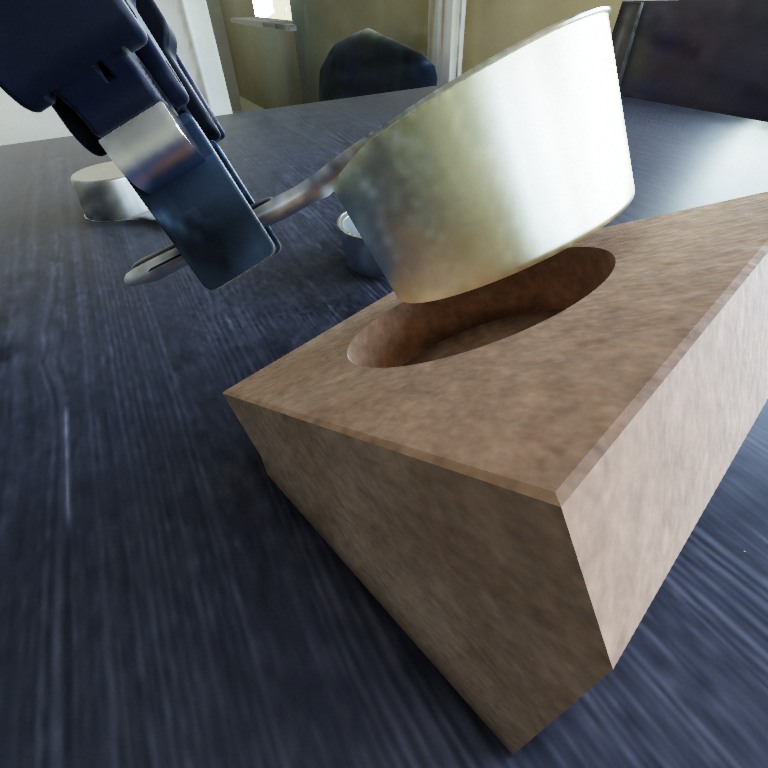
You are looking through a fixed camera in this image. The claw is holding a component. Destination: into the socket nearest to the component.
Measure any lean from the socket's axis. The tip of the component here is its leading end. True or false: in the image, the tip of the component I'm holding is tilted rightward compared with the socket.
True
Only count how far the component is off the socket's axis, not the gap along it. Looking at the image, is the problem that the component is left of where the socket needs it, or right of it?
It's right of it.
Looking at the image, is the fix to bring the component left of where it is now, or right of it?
The fix is to bring it left.
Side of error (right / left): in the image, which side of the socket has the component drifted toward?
Right
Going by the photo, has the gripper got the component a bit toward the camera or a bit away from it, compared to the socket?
A bit away from the camera, 18.2 mm.
